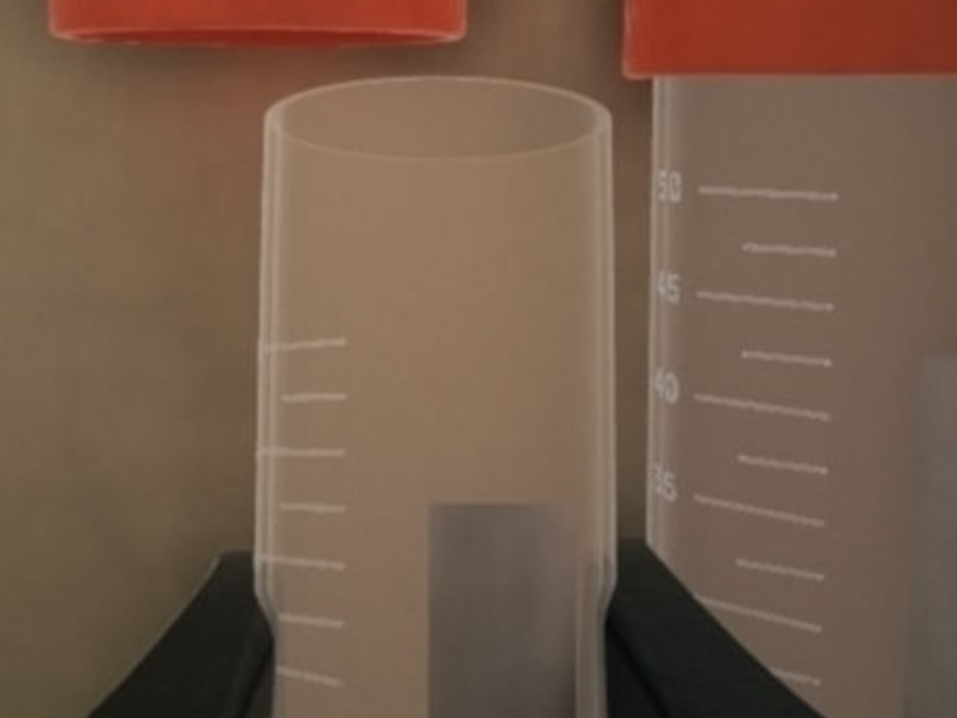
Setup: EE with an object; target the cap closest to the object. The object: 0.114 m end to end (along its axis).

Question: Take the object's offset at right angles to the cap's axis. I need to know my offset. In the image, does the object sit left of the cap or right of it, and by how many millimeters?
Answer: Right of it, 15.2 mm
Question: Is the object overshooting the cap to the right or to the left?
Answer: right
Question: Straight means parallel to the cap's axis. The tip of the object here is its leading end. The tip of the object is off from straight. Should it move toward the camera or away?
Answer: toward
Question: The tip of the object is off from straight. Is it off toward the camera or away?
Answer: away
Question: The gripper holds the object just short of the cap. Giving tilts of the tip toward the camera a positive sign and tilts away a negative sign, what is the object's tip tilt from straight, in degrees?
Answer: -15°
